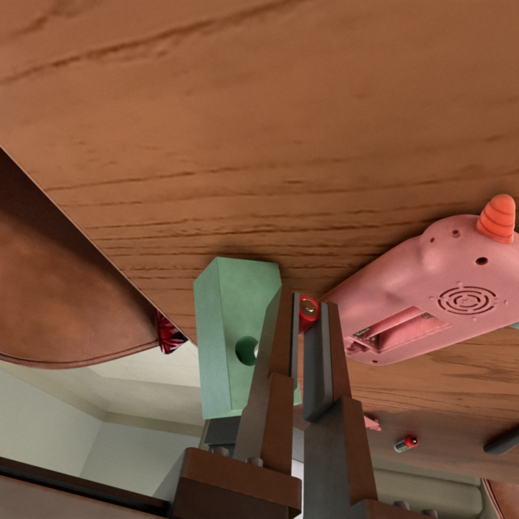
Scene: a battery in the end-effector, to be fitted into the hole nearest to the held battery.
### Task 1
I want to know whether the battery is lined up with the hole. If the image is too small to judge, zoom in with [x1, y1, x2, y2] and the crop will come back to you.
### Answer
[210, 300, 310, 400]
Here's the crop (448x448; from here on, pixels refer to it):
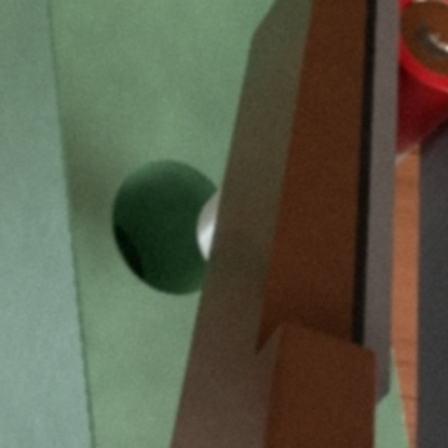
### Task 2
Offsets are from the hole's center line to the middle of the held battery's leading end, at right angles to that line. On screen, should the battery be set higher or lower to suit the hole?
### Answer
higher
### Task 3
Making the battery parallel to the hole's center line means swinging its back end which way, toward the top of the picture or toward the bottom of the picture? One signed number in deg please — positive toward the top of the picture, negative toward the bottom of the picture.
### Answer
-10
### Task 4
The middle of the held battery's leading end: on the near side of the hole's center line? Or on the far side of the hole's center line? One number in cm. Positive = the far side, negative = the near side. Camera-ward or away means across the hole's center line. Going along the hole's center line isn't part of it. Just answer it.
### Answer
-0.2
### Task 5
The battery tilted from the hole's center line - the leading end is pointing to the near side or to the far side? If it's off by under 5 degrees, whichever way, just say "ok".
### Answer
ok
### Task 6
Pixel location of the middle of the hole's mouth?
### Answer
[173, 226]
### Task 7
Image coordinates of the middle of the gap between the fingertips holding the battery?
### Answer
[408, 36]
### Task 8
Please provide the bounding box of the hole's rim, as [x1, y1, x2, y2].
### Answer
[112, 159, 233, 294]
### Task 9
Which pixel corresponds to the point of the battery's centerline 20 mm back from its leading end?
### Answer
[324, 155]
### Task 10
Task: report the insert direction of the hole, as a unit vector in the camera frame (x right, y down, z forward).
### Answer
[-0.48, 0.43, 0.77]
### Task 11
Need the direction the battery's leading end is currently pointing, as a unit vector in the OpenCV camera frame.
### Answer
[-0.37, 0.57, 0.73]
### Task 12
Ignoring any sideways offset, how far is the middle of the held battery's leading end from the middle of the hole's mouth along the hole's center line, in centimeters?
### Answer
1.4 cm
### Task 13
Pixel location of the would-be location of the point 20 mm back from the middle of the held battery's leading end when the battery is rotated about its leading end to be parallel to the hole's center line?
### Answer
[347, 186]
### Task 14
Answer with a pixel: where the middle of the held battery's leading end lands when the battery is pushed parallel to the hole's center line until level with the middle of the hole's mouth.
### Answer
[177, 273]
